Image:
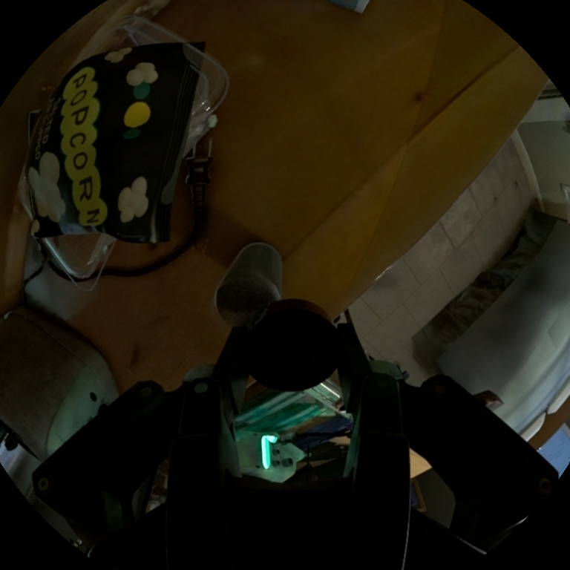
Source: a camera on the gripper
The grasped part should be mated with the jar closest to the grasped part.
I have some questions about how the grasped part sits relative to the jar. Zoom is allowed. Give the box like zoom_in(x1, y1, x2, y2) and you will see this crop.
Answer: zoom_in(140, 190, 380, 430)
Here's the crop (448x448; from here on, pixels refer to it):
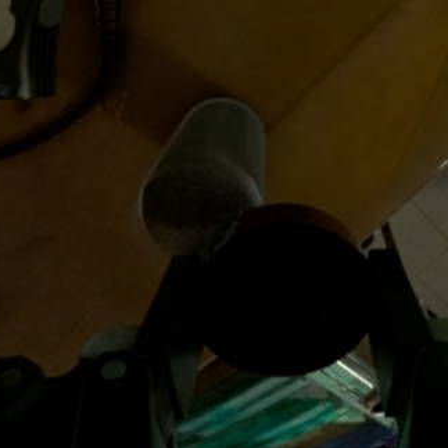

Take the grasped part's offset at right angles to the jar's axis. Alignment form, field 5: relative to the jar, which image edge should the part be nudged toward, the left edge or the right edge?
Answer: Left edge

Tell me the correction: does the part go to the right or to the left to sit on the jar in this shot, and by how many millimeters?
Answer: To the left, 25.6 millimeters

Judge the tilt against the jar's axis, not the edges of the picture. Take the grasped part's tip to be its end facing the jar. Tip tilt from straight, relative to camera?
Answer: 4° away from the camera.

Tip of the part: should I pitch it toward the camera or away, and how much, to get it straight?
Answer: Toward, 4°

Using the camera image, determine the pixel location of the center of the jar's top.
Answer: [198, 217]

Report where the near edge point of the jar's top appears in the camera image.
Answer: [202, 162]

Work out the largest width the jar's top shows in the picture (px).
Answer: 115 px

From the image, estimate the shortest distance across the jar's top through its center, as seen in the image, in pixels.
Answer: 100 px

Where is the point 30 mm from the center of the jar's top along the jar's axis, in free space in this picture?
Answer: [182, 271]

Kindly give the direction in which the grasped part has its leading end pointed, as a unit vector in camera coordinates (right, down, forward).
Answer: [-0.04, -0.31, 0.95]

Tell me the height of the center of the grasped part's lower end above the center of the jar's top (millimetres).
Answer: 29.1 mm

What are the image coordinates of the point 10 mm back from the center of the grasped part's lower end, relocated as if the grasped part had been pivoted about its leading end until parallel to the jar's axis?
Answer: [283, 307]

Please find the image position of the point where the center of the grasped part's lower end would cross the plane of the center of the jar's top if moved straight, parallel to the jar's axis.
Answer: [279, 227]
